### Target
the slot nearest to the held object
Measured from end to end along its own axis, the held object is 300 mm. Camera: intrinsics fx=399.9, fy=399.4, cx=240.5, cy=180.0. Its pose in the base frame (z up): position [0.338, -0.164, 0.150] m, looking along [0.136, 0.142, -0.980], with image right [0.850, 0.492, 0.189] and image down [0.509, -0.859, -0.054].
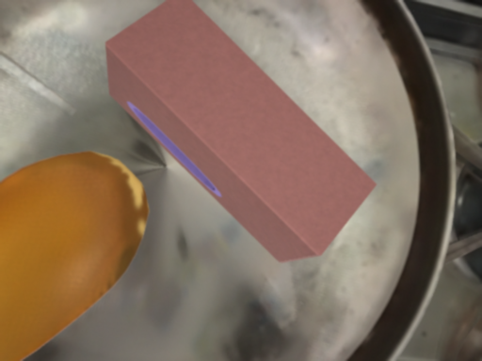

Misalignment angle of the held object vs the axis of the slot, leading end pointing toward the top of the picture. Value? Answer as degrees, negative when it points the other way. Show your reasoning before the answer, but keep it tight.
Leading end at (130, 171)
30 mm back along its center line: (53, 237)
If it were straight, that would be at (54, 237)
The difference has a component of 0.5 px toward the top of the picture
At about 3.43 px/mm, that's 0.5 / 3.43 = 0.1 mm
Its back end leans asin(0.1 / 30) = 0° that way
Answer: 0

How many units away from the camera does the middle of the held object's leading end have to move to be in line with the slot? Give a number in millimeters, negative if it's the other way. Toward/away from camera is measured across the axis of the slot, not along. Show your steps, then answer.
Leading end at (130, 171), slot at (174, 149)
Gap along the axis ≈ 19.2 mm
Pushed straight in, it lands at (172, 135)
Its miss has a component of 8.0 px nearer to the camera
Scale that way ≈ 0.91 px/mm
Offset = 8.0 / 0.91 = 8.8 mm
Answer: 8.8

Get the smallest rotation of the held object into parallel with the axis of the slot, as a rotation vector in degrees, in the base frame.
[0, 0, 0]

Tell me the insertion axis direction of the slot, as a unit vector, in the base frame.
[0.27, 0.94, -0.21]

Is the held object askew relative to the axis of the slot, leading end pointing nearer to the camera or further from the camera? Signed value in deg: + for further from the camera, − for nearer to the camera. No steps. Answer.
-1

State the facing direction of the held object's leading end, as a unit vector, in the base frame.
[0.27, 0.94, -0.20]

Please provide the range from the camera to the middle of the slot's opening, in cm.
14.9 cm
